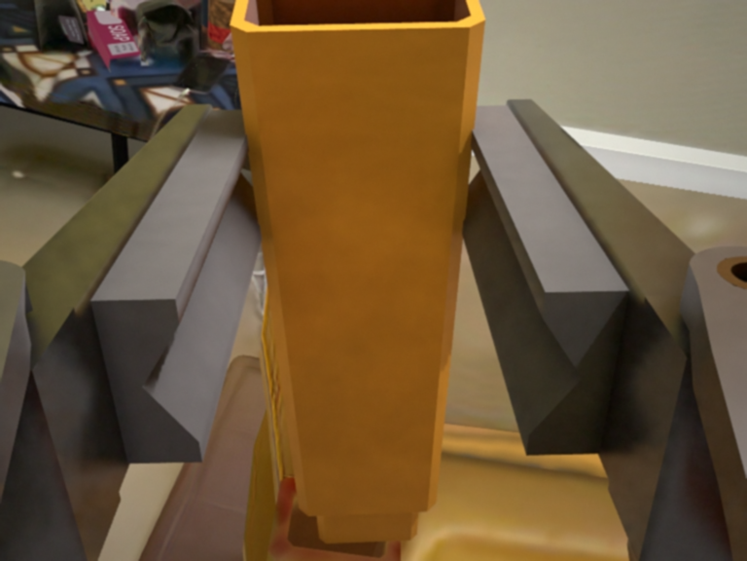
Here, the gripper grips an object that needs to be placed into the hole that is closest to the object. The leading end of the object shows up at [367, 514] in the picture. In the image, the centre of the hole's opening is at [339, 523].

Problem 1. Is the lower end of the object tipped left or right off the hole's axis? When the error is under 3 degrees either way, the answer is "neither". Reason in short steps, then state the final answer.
Lower end at [367, 514]
50 mm back along its center line: [365, 399]
If it were straight, that would be at [402, 399]
The difference has a component of 35.9 px left
At about 4.43 px/mm, that's 35.9 / 4.43 = 8.1 mm
Its tail end leans asin(8.1 / 50) = 9° that way, so its lower end points right
So: Right
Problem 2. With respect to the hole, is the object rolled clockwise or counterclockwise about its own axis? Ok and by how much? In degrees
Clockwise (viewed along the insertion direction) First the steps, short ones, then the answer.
Across its lower end, its midline runs from [319, 515] to [415, 512]
Matched to the hole, that would run from [319, 511] to [415, 516]
So it's rolled about 6° counterclockwise
So: 6 degrees counterclockwise
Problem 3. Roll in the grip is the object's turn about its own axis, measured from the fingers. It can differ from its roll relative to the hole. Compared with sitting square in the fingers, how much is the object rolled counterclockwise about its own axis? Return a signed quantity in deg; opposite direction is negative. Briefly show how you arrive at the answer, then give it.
Across its lower end, its midline runs from [319, 515] to [415, 512]
Square in the fingers, that would run from [319, 515] to [415, 513]
So it's rolled about 1° counterclockwise
So: 1
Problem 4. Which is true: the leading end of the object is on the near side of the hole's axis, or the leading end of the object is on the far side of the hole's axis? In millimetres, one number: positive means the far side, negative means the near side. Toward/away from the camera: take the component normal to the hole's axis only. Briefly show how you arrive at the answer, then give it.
Lower end at [367, 514], hole at [339, 523]
Gap along the axis ≈ 5.0 mm
Pushed straight in, it lands at [364, 523]
Its miss has a component of 7.0 px to the far side
Scale that way ≈ 3.3 px/mm
Offset = 7.0 / 3.3 = 2.1 mm
So: 2.1
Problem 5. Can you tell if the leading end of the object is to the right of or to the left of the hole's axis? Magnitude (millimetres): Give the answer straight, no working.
6.6 mm right
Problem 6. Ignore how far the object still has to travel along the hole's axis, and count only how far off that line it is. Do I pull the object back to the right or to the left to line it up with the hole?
left
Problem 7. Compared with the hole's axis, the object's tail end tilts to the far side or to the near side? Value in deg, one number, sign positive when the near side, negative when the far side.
3
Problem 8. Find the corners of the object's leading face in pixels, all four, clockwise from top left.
[319, 489], [412, 486], [417, 539], [319, 543]
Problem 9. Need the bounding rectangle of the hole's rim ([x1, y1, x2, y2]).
[285, 488, 389, 559]
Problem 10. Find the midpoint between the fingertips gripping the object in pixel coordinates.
[360, 163]
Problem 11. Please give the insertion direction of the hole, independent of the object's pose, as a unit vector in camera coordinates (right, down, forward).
[-0.16, 0.73, 0.66]
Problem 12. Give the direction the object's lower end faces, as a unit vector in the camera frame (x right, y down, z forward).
[0.00, 0.73, 0.68]
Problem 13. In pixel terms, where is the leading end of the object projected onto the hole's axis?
[342, 513]
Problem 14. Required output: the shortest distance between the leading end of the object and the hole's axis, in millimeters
7.0
